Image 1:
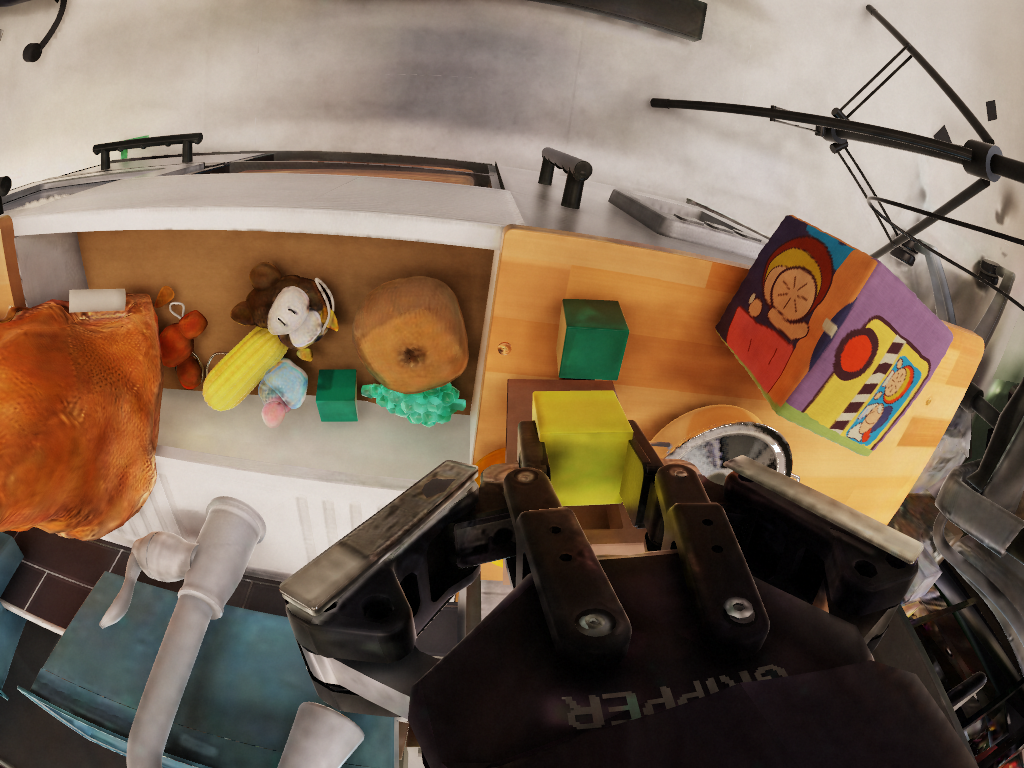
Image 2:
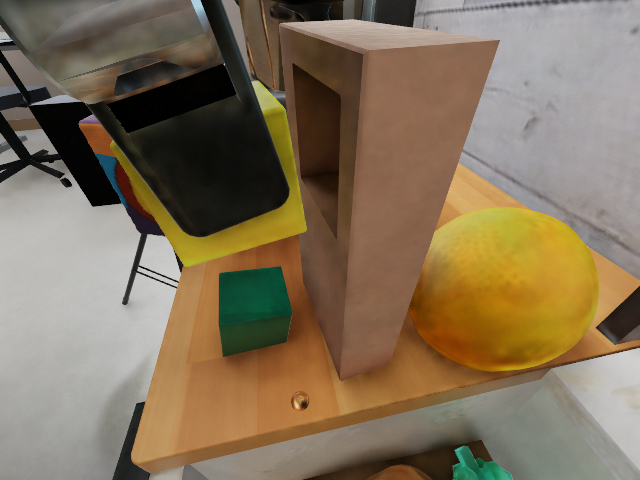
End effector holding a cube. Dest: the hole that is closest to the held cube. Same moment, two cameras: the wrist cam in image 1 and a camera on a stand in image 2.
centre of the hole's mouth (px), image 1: (571, 496)
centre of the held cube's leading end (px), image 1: (574, 480)
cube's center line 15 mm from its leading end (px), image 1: (577, 446)
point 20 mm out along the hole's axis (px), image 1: (576, 455)
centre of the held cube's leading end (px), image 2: (283, 154)
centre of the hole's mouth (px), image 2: (314, 150)
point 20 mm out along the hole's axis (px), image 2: (235, 163)
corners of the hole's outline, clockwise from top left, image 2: (292, 62), (341, 95), (337, 240), (300, 177)
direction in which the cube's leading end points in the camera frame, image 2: [0.94, -0.29, 0.18]
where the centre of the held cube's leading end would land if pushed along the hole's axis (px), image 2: (313, 149)
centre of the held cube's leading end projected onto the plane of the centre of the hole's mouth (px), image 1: (572, 496)
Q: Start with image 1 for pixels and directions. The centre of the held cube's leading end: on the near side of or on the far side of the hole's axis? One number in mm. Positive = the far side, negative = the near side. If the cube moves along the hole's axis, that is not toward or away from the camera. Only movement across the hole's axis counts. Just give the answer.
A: -0.1
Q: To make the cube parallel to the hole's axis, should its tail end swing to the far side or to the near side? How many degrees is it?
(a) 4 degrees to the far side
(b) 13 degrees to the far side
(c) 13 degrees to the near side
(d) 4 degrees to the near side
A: d
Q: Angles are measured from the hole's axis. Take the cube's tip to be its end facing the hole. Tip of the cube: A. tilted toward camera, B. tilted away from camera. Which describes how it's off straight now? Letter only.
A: A
